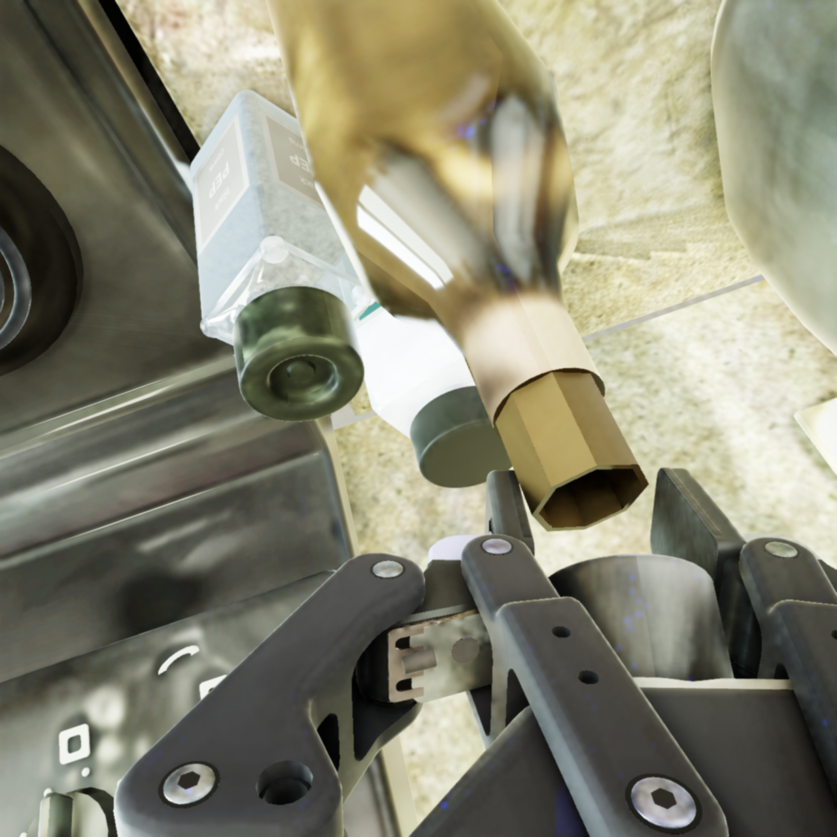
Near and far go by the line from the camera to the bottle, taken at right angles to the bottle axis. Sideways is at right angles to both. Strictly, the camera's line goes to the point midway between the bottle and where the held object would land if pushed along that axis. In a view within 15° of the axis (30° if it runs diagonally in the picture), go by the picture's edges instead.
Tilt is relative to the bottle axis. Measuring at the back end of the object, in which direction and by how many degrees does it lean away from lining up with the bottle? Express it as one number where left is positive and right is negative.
+15°

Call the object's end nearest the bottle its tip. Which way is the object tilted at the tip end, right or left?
Right

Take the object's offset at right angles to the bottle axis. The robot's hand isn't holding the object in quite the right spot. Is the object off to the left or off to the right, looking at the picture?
It's off to the left.

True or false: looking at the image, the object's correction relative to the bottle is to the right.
True

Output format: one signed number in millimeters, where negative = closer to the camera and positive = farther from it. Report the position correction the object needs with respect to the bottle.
7.4

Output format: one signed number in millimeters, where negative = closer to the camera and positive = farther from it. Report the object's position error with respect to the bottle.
-7.4

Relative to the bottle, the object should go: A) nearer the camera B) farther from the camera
B
